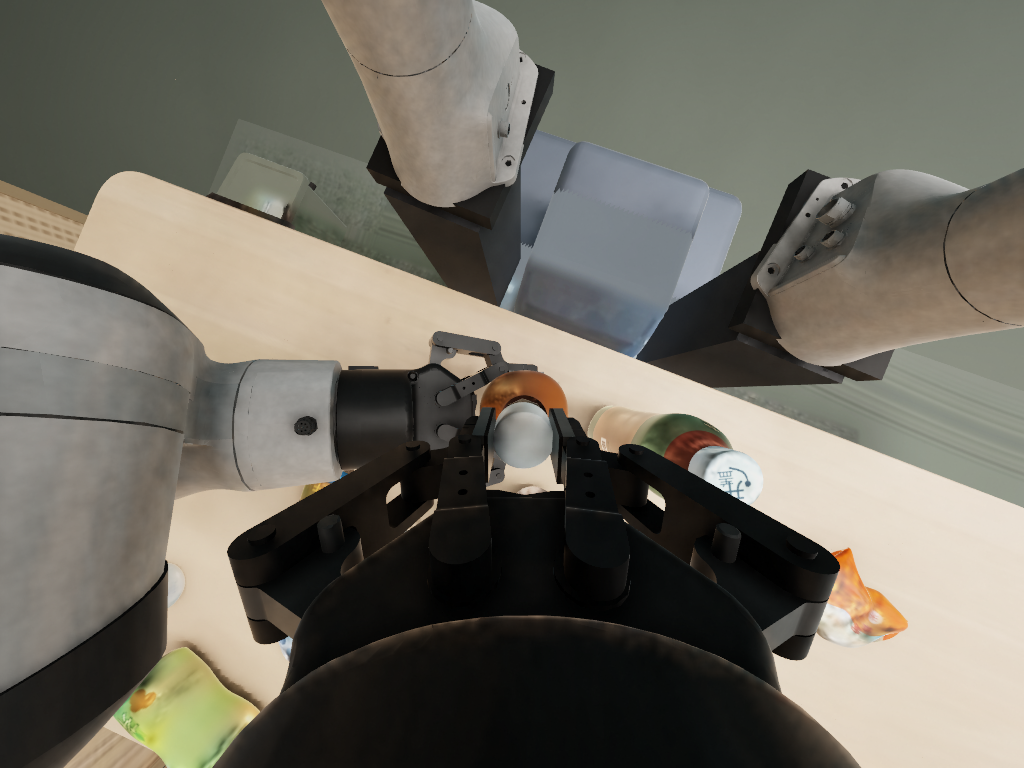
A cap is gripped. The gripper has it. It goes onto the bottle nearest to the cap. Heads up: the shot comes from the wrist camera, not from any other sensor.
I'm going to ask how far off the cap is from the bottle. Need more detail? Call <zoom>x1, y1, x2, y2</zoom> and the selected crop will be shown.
<zoom>460, 380, 570, 490</zoom>
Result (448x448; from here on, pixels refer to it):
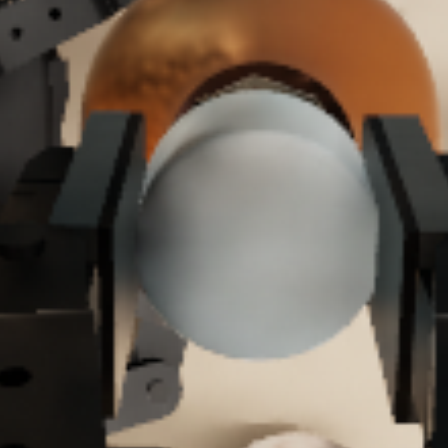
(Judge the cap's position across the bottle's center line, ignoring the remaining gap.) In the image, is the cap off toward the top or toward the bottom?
Bottom
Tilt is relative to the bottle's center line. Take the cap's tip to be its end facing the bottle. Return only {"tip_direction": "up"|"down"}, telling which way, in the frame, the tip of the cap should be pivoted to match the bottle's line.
{"tip_direction": "down"}
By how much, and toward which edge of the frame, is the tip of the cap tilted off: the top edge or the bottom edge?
16° toward the top edge
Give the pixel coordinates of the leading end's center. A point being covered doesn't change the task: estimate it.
(256, 195)
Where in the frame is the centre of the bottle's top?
(258, 166)
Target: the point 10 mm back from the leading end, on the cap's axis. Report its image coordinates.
(257, 226)
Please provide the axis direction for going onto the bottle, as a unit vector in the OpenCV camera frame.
[0.03, 0.03, 1.00]
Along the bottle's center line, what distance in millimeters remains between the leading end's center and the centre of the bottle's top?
Unclear from nearly end-on: probably 0 to 16 mm. A side view would settle it.
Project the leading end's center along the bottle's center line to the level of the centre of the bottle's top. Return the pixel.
(255, 190)
